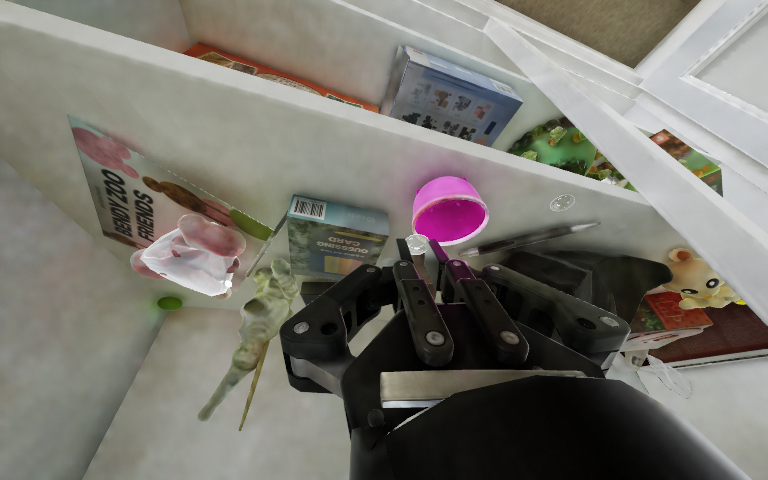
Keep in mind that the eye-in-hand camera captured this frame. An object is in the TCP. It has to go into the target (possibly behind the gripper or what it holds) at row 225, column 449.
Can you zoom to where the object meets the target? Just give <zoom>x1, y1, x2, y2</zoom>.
<zoom>250, 70, 510, 330</zoom>
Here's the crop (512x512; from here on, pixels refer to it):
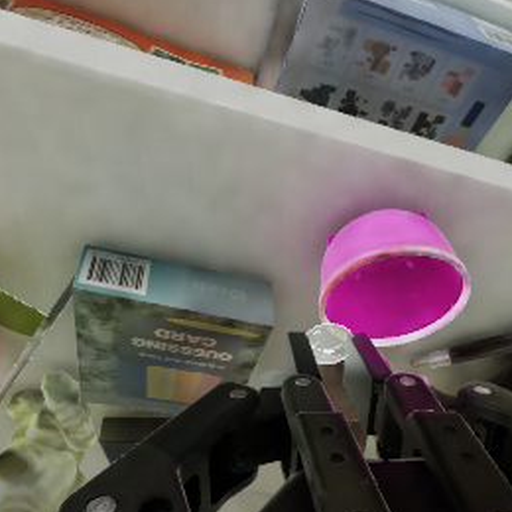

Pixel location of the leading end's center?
(326, 338)

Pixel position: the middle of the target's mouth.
(393, 305)

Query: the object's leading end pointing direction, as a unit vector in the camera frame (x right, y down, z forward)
[-0.03, -0.73, 0.68]

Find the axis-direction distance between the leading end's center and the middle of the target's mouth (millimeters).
15 mm

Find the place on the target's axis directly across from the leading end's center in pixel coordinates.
(400, 336)

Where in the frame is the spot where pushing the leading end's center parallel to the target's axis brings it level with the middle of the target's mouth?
(322, 307)

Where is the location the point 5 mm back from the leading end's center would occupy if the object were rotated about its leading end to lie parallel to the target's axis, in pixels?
(328, 349)

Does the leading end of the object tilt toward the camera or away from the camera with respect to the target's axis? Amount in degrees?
Away, 7°

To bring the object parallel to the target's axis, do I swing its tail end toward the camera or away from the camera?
Away
